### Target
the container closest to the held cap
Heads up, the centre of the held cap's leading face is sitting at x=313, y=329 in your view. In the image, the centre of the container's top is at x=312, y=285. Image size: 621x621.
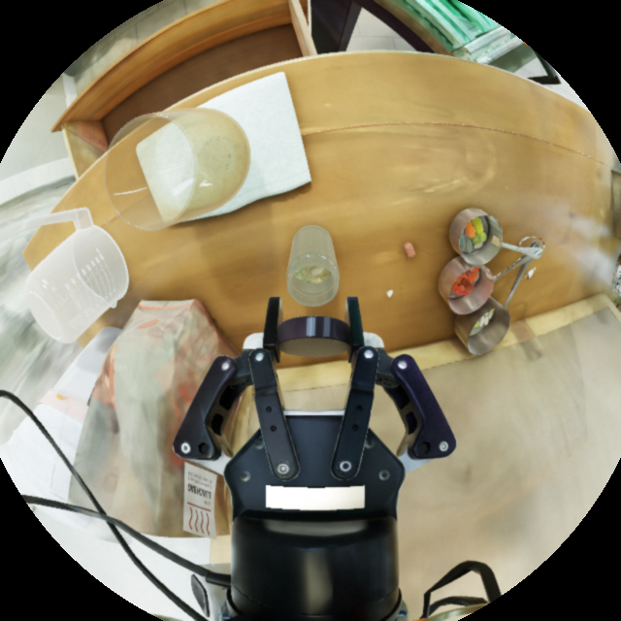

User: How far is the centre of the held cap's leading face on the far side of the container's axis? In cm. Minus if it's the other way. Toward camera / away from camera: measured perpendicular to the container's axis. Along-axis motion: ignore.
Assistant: 0.5

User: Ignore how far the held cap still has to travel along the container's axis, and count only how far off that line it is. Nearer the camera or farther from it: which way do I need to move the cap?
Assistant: Nearer the camera.

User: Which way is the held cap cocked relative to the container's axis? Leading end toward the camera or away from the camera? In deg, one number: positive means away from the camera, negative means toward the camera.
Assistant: -27.2

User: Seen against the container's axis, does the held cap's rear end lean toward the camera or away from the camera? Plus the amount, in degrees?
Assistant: away, 27.2°

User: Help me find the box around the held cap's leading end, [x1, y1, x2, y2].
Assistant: [277, 315, 349, 340]

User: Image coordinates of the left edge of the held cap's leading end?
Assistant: x=277, y=329

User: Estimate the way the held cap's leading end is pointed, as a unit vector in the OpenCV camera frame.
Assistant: [0.01, -0.91, 0.42]

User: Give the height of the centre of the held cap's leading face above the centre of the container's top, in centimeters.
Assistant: 4.3 cm

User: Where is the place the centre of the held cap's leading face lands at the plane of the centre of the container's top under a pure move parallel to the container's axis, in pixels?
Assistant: x=313, y=291
